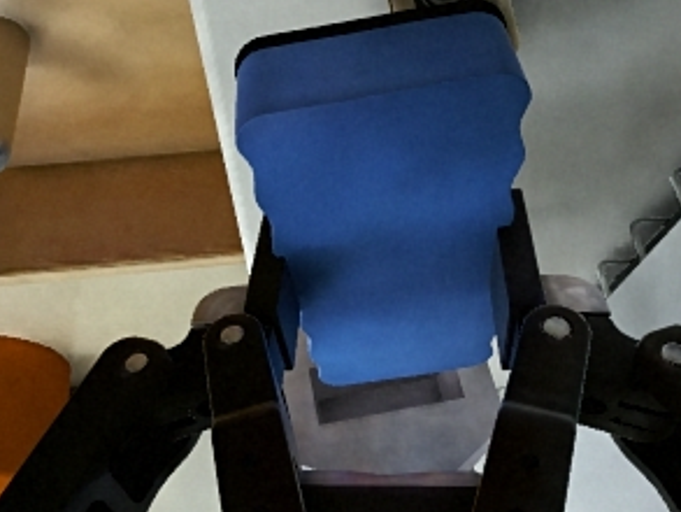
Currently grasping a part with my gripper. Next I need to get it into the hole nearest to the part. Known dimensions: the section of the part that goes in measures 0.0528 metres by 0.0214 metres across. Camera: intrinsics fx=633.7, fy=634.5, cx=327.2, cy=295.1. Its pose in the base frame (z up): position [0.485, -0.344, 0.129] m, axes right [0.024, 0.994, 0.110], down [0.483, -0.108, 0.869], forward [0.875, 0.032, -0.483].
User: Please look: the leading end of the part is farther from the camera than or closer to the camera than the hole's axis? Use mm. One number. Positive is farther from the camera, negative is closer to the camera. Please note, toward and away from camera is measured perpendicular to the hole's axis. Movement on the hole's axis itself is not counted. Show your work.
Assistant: Leading end at [402, 346], hole at [385, 382]
Gap along the axis ≈ 34.8 mm
Pushed straight in, it lands at [394, 386]
Its miss has a component of 2.4 px closer to the camera
Scale that way ≈ 2.6 px/mm
Offset = 2.4 / 2.6 = 0.9 mm
So: -0.9
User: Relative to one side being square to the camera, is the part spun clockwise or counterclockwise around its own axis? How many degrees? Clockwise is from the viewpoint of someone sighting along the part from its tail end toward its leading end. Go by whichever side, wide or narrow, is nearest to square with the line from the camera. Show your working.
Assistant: Across its leading end, its midline runs from [330, 357] to [475, 335]
Square to the camera, that would run from [329, 353] to [476, 339]
So it's rolled about 4° counterclockwise
So: 4° counterclockwise
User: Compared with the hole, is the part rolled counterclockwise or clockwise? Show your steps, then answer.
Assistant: Across its leading end, its midline runs from [330, 357] to [475, 335]
Matched to the hole, that would run from [331, 363] to [474, 330]
So it's rolled about 5° clockwise
So: clockwise
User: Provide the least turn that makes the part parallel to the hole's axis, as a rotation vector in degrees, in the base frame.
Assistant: [0, 5, -6]
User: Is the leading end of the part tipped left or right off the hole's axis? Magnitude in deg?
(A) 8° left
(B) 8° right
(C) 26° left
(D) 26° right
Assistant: B
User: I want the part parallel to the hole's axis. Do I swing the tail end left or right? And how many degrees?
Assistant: 8° right
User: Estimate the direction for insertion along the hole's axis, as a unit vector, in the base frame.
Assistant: [1.00, 0.00, 0.00]
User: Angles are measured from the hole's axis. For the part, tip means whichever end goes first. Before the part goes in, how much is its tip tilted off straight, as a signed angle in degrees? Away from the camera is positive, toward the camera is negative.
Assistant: -3°
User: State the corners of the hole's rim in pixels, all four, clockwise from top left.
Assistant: [308, 368], [448, 342], [465, 397], [318, 425]
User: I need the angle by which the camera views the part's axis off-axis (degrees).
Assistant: 29
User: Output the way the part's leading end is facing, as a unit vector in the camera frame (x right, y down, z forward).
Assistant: [0.15, 0.55, 0.82]
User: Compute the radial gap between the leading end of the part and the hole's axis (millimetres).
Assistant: 3.6
